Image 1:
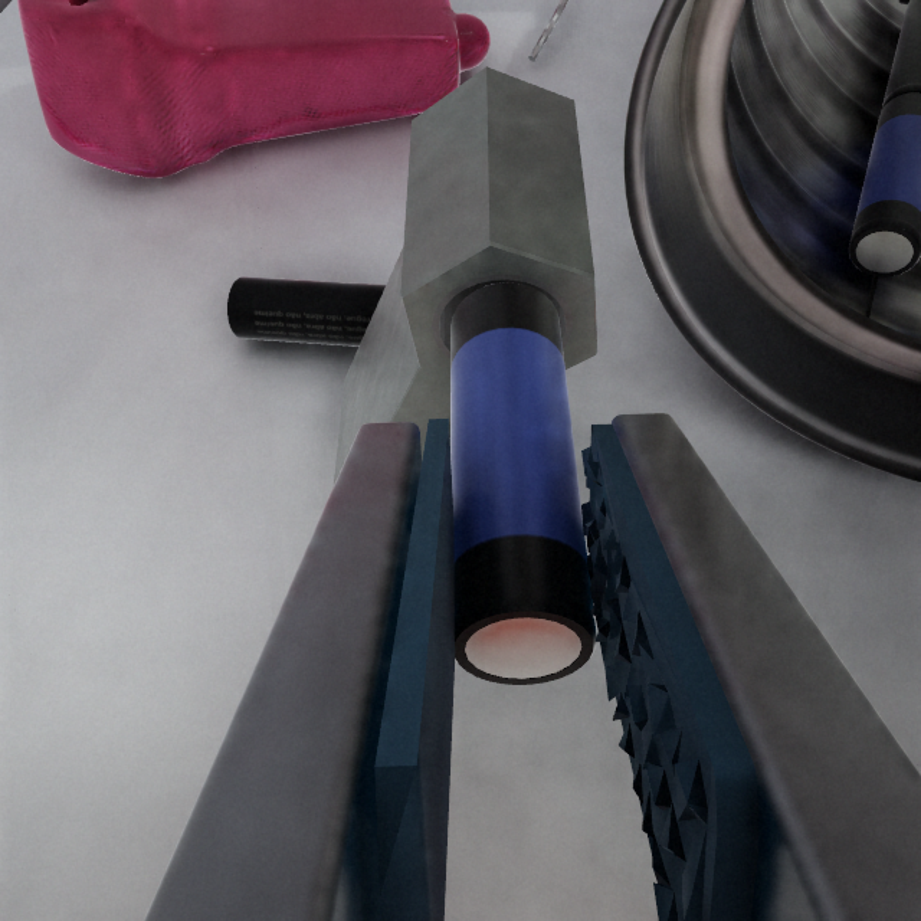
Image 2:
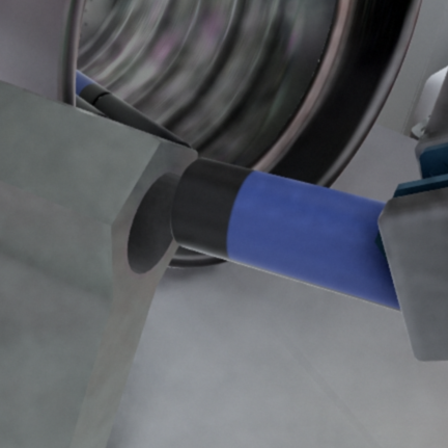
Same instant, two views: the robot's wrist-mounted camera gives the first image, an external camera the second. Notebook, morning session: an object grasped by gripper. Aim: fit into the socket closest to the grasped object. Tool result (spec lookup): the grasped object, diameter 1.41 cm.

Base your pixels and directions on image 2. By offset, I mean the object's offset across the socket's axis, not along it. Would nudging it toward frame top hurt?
Yes

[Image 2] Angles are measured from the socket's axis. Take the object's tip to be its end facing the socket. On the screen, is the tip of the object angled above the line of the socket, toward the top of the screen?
No

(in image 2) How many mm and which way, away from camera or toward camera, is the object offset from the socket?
3 mm toward the camera.

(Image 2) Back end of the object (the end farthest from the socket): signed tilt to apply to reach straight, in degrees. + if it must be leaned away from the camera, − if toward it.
2°

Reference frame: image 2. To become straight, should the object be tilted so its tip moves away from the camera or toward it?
It should be tilted so its tip moves toward the camera.
